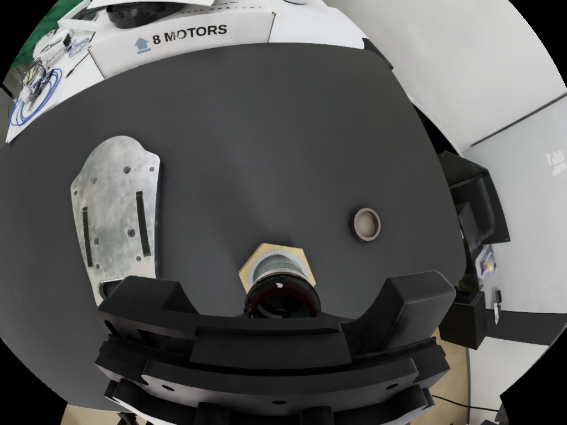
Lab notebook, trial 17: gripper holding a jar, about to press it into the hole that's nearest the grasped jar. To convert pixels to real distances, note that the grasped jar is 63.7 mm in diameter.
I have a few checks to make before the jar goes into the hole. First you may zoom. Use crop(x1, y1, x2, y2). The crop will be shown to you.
crop(220, 220, 340, 340)
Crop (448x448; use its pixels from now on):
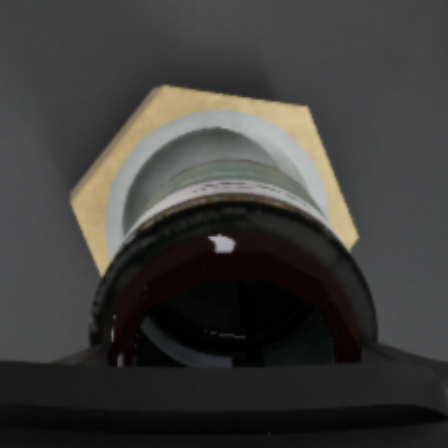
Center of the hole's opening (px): x=219, y=223
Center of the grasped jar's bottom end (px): x=231, y=253
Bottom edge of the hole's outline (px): x=220, y=317
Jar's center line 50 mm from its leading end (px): x=232, y=296
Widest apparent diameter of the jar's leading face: 186 px
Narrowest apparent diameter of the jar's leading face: 177 px
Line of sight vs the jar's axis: 13°
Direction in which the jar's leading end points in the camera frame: [-0.01, 0.12, 0.99]

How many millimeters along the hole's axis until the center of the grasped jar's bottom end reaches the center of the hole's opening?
Unclear from nearly end-on: roughly 9 to 39 mm. A look from the side would settle it.
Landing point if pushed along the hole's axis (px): x=217, y=242

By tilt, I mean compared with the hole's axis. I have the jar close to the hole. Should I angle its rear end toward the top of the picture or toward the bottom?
Top

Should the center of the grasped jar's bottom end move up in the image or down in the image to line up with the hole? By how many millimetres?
Up, 7 mm

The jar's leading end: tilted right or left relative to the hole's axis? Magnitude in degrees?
Right, 11°
